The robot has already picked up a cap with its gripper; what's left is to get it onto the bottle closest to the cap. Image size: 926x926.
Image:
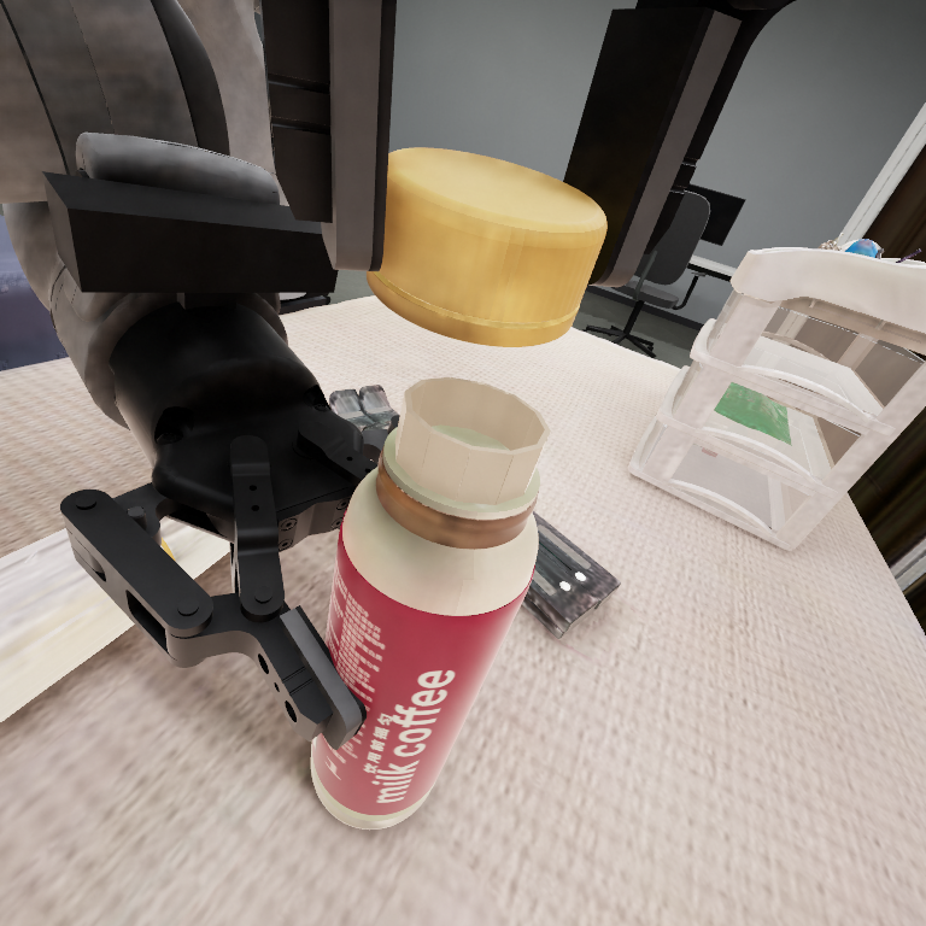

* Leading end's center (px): (472, 290)
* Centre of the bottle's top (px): (478, 411)
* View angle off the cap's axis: 67°
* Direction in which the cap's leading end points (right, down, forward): [-0.20, 0.69, 0.69]
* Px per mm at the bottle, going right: 4.4
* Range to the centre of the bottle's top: 10.3 cm
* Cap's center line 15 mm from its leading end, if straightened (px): (495, 202)
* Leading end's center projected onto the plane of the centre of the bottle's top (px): (443, 405)
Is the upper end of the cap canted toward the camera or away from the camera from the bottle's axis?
Toward
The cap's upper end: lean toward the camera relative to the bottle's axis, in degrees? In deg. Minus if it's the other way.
11
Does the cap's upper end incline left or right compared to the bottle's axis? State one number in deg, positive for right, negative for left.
-1
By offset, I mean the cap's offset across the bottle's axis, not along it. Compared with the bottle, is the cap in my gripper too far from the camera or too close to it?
It's too close to the camera.
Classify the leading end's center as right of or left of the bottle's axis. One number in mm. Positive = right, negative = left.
-7.9
